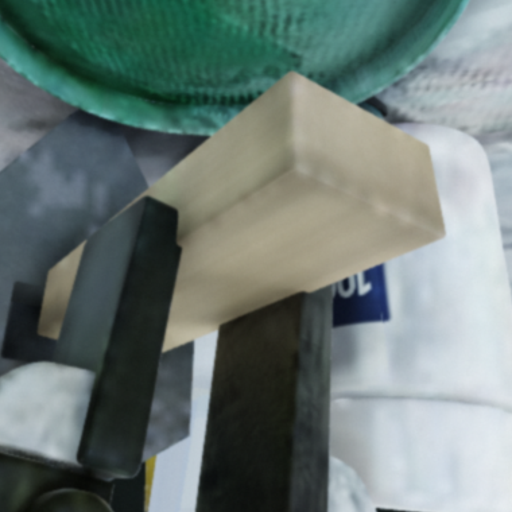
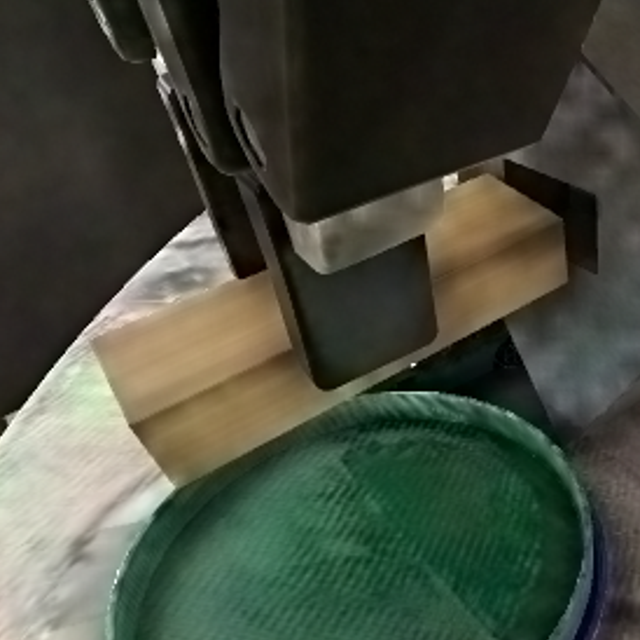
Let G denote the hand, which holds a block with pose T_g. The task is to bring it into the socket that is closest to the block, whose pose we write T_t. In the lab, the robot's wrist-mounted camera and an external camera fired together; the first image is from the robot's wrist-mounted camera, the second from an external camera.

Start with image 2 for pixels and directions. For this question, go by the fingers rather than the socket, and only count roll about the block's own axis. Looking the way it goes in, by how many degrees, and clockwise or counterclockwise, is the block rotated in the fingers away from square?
It's rotated 5° counterclockwise away from square.

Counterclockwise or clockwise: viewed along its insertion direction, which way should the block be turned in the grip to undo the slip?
It should be turned clockwise in the grip.

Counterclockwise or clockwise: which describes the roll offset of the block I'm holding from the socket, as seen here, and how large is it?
Clockwise, 3°.

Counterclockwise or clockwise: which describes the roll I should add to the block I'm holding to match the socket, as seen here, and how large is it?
Counterclockwise, 3°.

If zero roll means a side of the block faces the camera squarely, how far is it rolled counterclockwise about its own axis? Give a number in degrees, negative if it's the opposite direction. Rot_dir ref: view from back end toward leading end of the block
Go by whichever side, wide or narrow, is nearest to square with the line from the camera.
-35

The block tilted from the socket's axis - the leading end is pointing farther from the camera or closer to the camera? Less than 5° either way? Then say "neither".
Closer

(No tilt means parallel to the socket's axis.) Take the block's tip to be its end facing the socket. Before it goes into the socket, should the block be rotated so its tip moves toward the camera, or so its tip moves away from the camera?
It should be rotated so its tip moves away from the camera.

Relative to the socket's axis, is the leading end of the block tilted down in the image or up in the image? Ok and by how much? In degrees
2° up

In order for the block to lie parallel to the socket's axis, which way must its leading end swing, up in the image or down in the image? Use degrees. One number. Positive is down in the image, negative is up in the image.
+2

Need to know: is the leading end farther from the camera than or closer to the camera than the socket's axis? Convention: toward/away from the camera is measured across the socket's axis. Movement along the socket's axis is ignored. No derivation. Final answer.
Farther

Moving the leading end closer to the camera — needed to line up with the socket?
Yes

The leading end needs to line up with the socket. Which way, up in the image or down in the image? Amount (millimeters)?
0.3 mm up
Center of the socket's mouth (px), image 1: [68, 329]
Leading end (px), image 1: [95, 316]
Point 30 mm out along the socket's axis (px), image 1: [125, 299]
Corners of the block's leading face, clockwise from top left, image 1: [47, 269], [147, 300], [141, 362], [35, 335]
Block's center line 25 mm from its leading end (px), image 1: [154, 281]
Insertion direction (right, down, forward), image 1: [-0.44, 0.35, 0.83]
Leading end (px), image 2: [528, 226]
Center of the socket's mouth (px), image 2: [549, 215]
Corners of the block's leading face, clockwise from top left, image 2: [487, 171], [564, 217], [569, 282], [497, 233]
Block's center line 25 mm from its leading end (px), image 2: [420, 277]
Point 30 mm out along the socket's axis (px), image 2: [418, 270]
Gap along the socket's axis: 1.4 mm
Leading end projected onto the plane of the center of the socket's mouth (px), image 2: [533, 223]
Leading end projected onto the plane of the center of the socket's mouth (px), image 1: [92, 317]

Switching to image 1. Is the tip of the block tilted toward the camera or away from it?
toward
